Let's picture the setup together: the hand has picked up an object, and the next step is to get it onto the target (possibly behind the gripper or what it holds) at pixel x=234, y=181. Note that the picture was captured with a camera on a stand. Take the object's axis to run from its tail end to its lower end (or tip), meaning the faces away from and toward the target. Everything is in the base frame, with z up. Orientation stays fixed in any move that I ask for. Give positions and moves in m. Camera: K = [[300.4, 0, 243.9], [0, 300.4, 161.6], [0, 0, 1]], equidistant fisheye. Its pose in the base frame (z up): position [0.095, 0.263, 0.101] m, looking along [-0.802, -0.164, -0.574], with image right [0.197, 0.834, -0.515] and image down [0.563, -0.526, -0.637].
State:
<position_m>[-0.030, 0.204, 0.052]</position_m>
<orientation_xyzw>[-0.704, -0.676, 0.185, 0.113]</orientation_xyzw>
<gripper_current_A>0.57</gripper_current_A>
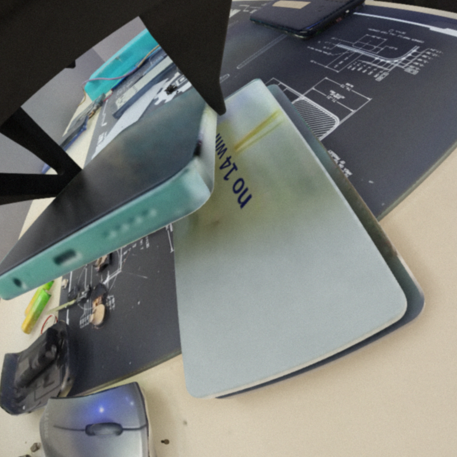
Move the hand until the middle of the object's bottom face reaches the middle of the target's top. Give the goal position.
[-0.011, 0.233, 0.024]
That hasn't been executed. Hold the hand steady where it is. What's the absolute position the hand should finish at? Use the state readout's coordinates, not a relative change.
[-0.030, 0.204, 0.052]
